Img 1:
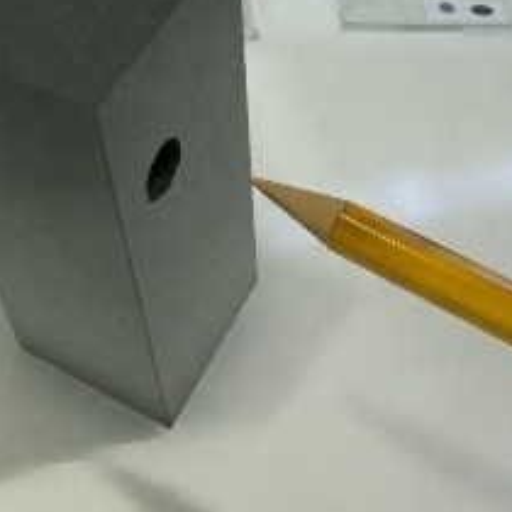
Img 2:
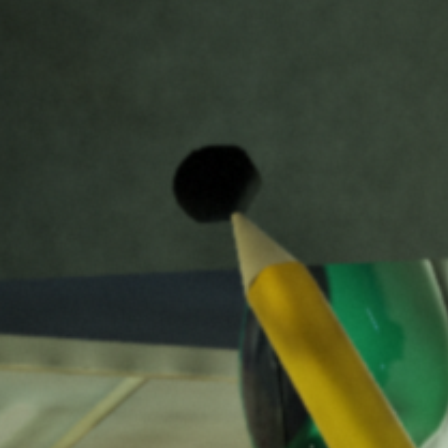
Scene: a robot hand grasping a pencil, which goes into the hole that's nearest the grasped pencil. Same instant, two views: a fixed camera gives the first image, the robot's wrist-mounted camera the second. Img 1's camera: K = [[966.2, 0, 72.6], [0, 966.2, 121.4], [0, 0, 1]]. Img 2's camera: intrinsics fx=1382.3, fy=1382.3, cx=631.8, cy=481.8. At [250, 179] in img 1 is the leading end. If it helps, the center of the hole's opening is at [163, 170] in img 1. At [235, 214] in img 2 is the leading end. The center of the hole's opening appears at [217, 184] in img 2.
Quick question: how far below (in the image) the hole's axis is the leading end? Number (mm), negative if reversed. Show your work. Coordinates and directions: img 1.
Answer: Leading end at [250, 179], hole at [163, 170]
Gap along the axis ≈ 12.7 mm
Pushed straight in, it lands at [172, 149]
Its miss has a component of 22.9 px toward the top of the picture
Scale that way ≈ 6.76 px/mm
Offset = 22.9 / 6.76 = 3.4 mm
So: -3.4

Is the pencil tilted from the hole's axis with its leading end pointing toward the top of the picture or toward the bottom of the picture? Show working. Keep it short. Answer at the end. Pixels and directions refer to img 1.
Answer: Leading end at [250, 179]
30 mm back along its center line: [454, 283]
If it were straight, that would be at [464, 261]
The difference has a component of 23.7 px toward the bottom of the picture
At about 7.85 px/mm, that's 23.7 / 7.85 = 3.0 mm
Its rear end leans asin(3.0 / 30) = 6° that way, so its leading end points toward the top of the picture
So: up
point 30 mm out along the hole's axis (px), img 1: [358, 248]
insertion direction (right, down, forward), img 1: [-0.82, -0.32, 0.47]
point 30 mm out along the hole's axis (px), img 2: [296, 322]
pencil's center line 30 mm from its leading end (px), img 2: [336, 388]
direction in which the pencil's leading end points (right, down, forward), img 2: [-0.49, -0.67, 0.57]
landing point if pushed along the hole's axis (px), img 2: [205, 160]

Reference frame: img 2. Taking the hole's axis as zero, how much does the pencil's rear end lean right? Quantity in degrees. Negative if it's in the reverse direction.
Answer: 0

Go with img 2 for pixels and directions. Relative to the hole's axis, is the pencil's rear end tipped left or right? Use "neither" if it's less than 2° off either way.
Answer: neither
